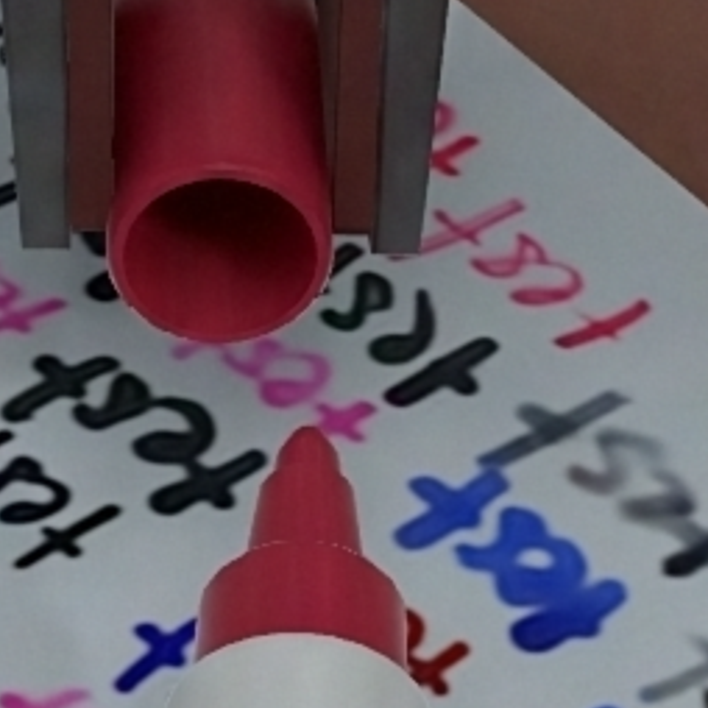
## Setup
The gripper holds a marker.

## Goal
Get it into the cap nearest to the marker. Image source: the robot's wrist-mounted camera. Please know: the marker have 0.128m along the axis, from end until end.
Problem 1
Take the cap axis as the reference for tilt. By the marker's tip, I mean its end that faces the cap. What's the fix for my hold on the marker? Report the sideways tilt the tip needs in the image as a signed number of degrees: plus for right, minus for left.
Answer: -3.8°
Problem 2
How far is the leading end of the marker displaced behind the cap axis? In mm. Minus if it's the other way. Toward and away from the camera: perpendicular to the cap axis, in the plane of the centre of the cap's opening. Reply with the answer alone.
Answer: -0.2
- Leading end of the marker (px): (309, 429)
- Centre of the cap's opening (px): (220, 258)
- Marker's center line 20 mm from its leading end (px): (301, 643)
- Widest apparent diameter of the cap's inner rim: 195 px
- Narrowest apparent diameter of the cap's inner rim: 155 px
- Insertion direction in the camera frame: [-0.06, -0.73, 0.68]
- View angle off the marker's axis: 41.5°
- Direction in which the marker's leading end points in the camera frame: [0.01, -0.74, 0.67]
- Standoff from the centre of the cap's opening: 19.2 mm
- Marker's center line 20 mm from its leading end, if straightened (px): (322, 641)
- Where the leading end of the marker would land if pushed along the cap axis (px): (298, 253)
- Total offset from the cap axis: 5.6 mm
